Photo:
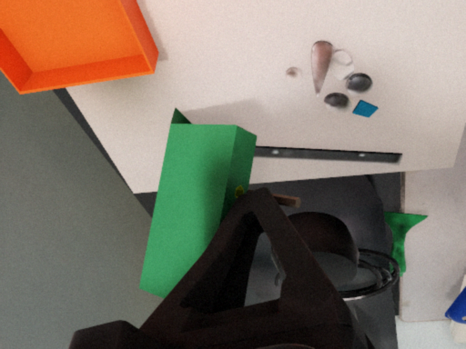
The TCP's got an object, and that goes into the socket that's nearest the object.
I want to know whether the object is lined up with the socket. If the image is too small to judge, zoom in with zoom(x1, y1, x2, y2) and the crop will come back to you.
zoom(220, 150, 320, 250)
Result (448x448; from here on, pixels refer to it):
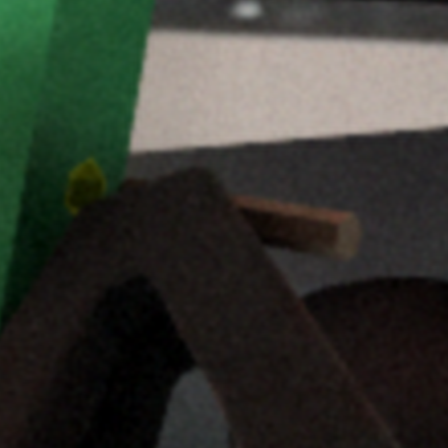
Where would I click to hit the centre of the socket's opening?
(86, 190)
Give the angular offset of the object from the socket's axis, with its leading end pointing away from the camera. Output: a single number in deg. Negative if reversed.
7
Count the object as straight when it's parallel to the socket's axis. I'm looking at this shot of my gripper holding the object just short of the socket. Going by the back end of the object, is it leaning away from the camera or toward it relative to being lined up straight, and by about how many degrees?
Toward the camera, 7°
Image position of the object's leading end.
(126, 198)
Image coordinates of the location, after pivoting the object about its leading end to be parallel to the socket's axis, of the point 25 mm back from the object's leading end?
(349, 231)
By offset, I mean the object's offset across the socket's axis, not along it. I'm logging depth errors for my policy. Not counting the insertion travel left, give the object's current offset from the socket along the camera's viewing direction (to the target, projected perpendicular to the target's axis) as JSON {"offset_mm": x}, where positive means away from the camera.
{"offset_mm": 4.0}
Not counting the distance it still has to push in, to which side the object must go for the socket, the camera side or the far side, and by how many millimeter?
To the camera side, 4.0 mm.
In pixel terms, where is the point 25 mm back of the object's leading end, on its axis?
(332, 234)
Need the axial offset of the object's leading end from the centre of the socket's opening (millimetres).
2.4 mm
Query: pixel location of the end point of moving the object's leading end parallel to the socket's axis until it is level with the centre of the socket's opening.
(107, 195)
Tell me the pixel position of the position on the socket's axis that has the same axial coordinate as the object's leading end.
(105, 193)
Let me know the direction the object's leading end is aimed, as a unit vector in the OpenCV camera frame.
[-0.73, -0.10, 0.68]
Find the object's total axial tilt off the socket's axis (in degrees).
7 degrees
